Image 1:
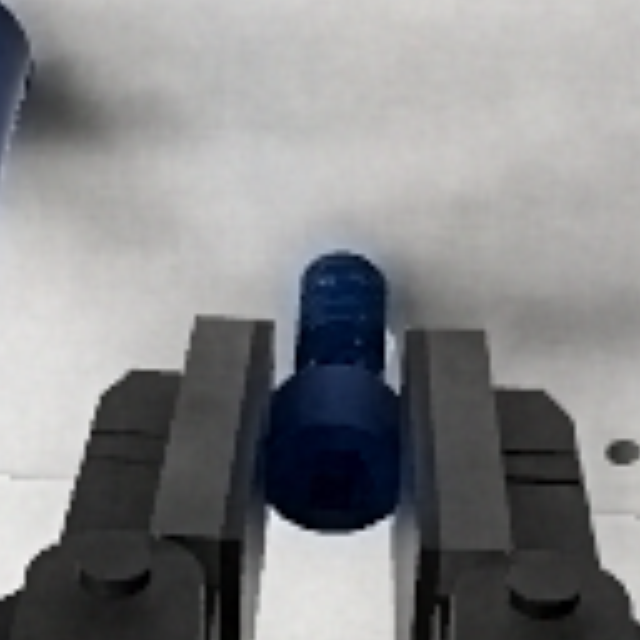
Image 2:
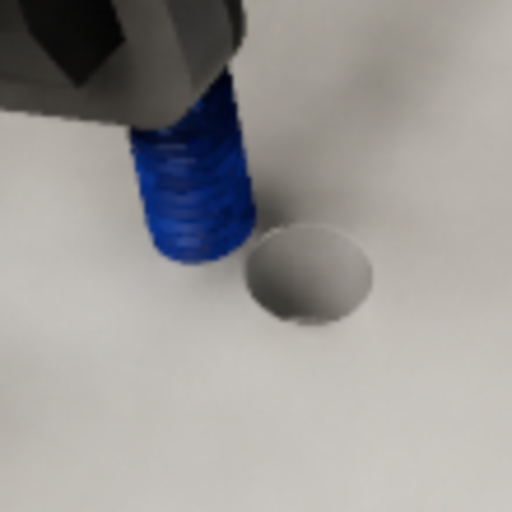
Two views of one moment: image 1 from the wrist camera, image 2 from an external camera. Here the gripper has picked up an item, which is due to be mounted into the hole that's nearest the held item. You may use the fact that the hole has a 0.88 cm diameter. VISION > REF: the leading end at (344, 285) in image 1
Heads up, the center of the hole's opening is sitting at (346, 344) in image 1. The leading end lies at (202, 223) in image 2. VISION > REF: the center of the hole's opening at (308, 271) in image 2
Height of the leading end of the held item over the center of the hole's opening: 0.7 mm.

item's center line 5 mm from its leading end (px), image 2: (191, 168)
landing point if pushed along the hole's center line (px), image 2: (202, 231)
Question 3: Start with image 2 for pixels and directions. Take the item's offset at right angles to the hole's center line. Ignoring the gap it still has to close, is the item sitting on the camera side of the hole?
No
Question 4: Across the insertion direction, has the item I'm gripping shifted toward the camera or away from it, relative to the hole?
It has shifted away from the camera.
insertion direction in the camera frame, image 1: [0.05, -0.67, 0.74]
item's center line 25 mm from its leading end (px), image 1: (333, 456)
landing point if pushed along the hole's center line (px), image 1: (345, 280)
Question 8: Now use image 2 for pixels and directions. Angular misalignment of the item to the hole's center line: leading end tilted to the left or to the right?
right
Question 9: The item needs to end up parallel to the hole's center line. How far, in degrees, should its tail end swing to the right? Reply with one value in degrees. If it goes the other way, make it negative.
6.2
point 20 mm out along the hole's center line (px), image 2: (302, 45)
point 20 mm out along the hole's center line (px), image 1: (336, 498)
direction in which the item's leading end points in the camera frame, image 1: [0.05, -0.57, 0.82]
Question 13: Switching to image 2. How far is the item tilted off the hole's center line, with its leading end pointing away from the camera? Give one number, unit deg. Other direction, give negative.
-3.8
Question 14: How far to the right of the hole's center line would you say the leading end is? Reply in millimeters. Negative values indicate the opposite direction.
-8
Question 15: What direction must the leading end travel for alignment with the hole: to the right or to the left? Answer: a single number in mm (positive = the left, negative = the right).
-8
